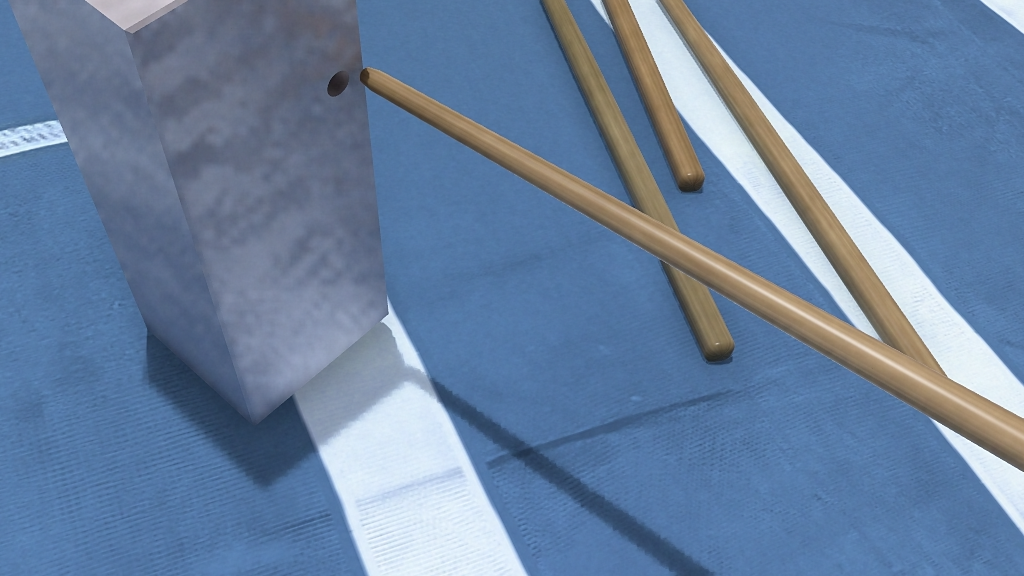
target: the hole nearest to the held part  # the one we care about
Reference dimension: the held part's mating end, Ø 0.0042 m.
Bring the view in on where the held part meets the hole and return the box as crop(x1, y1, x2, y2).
crop(290, 0, 480, 190)
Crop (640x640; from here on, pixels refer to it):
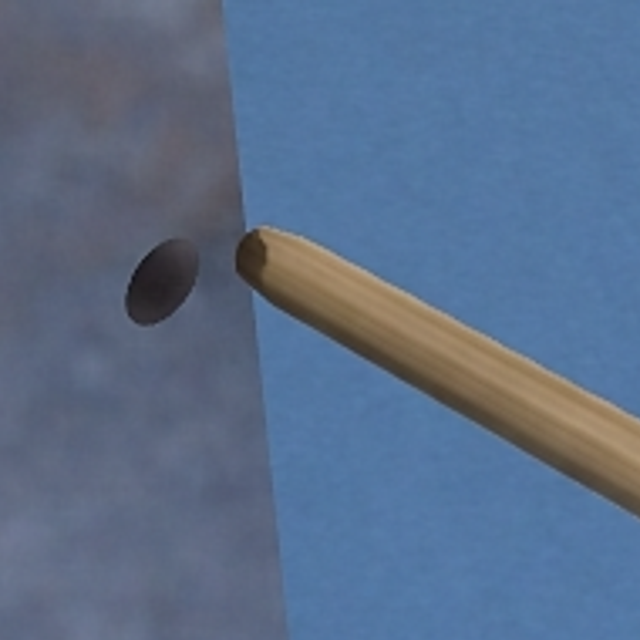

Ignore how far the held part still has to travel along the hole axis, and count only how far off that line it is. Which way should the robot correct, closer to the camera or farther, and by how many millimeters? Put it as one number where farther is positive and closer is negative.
-3 mm

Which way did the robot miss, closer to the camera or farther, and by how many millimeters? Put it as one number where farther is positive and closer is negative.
+3 mm

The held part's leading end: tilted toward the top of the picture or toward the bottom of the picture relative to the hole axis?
down

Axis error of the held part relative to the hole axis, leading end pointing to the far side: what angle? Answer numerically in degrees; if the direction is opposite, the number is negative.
-1

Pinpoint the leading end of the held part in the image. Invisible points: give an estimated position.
(246,248)

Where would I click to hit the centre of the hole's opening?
(162,282)

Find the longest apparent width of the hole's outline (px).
100

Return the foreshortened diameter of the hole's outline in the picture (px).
58

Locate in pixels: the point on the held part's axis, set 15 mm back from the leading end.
(468,373)

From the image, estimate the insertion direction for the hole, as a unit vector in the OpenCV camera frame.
[-0.74, -0.56, 0.37]

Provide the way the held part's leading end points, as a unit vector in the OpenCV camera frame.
[-0.79, -0.49, 0.36]

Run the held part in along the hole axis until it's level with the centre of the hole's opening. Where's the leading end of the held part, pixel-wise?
(230,236)

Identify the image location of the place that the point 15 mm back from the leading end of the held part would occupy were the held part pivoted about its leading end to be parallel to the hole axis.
(453,391)
